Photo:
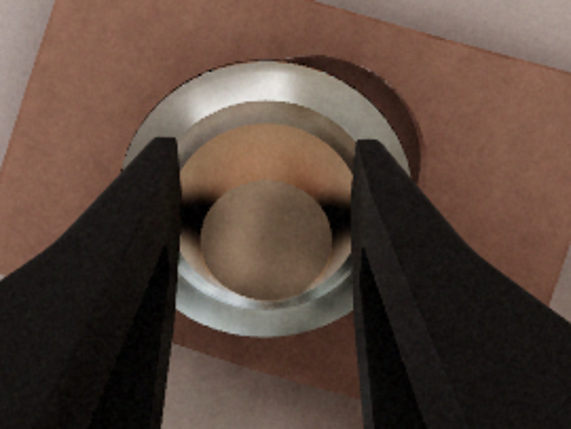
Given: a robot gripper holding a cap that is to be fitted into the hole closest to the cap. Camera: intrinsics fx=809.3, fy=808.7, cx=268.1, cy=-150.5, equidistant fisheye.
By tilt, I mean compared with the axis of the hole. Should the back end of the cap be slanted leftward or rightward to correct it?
It should be slanted leftward.
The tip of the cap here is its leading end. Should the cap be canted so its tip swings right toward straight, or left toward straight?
Right
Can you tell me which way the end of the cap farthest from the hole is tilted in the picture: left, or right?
Right
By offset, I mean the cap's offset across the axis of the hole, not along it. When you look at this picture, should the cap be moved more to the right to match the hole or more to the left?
right
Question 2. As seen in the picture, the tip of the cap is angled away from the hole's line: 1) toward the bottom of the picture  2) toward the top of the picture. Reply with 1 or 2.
2
